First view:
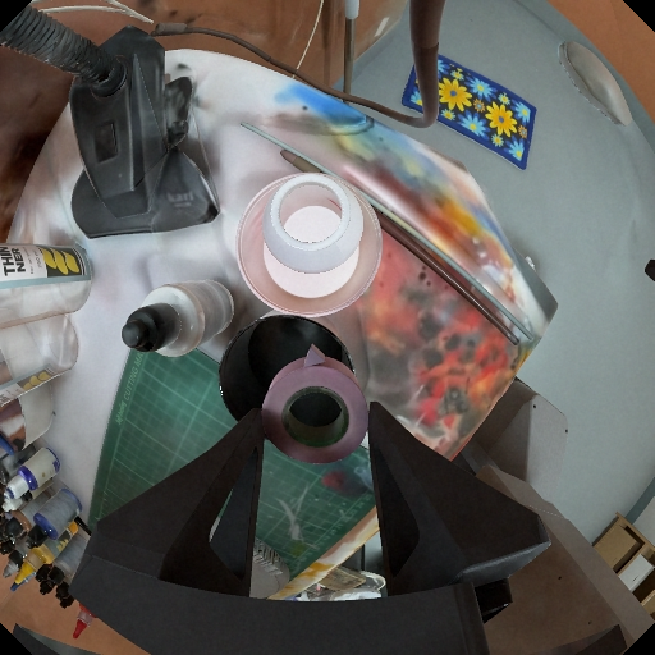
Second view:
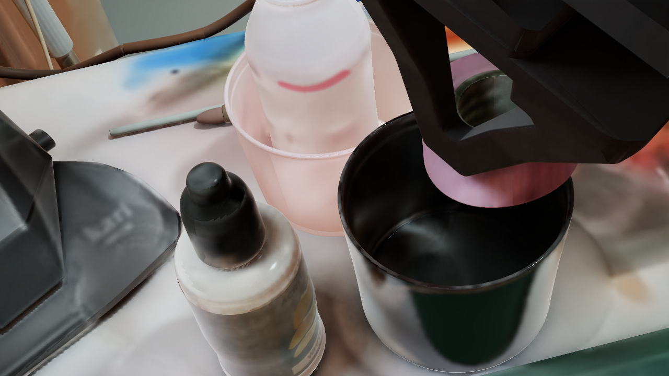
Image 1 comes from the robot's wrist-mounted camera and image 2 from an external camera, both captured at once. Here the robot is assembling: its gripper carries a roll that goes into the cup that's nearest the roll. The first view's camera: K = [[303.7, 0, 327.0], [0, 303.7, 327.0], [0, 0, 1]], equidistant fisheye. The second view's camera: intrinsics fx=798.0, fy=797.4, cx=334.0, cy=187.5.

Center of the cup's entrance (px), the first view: (285, 385)
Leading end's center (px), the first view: (315, 402)
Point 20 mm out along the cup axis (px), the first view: (280, 403)
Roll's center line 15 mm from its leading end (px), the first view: (314, 414)
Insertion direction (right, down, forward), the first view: [-0.03, -0.19, 0.98]
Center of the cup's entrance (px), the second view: (453, 188)
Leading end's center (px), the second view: (499, 150)
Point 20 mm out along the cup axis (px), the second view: (453, 140)
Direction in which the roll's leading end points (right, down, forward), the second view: [0.19, 0.67, 0.72]
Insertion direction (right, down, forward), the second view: [0.12, 0.62, 0.78]
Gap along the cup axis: 7.5 mm
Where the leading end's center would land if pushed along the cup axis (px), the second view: (498, 168)
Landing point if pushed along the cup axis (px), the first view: (315, 395)
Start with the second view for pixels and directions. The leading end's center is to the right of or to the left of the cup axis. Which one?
Right
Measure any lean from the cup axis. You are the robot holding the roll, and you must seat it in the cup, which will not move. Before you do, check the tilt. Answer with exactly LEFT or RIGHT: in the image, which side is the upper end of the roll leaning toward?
LEFT
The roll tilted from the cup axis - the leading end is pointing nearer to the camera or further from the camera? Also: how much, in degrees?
Nearer, 3.6 degrees
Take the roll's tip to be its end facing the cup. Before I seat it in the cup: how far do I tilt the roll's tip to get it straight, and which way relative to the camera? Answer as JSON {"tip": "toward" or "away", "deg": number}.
{"tip": "away", "deg": 3.6}
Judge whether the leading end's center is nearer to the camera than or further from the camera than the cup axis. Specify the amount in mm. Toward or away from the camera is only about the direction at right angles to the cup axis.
Further, 7.6 mm
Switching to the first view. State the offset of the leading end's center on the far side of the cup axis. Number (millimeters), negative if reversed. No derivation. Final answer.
2.9
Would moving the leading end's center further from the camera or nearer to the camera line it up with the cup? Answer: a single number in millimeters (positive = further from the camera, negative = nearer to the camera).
-2.9
